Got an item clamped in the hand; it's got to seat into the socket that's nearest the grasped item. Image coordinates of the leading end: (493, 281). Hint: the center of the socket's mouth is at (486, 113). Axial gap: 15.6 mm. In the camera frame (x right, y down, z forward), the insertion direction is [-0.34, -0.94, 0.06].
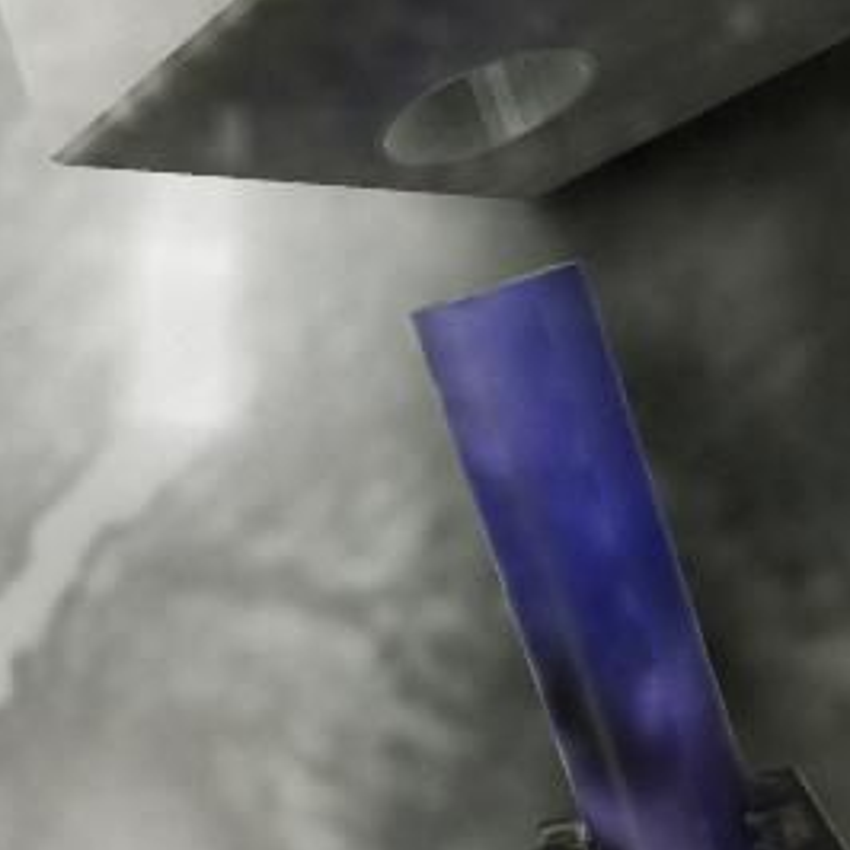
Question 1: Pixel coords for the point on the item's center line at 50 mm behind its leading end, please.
(655, 742)
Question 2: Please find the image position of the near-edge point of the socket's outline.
(475, 71)
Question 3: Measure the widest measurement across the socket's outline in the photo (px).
217 px
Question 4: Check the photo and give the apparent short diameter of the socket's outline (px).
75 px
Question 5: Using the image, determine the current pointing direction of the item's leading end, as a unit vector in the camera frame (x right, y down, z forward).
[-0.33, -0.94, -0.08]
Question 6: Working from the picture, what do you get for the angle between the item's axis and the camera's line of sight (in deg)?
90 degrees
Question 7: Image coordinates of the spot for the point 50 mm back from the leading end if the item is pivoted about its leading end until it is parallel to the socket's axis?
(673, 779)
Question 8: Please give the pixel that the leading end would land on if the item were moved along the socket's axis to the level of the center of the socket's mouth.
(439, 134)
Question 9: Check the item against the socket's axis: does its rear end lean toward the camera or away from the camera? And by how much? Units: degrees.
away, 8 degrees
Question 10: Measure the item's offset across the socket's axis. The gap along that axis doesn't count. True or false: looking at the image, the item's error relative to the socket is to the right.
False
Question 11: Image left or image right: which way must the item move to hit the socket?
Image right
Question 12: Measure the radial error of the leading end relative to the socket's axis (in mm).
5.1 mm
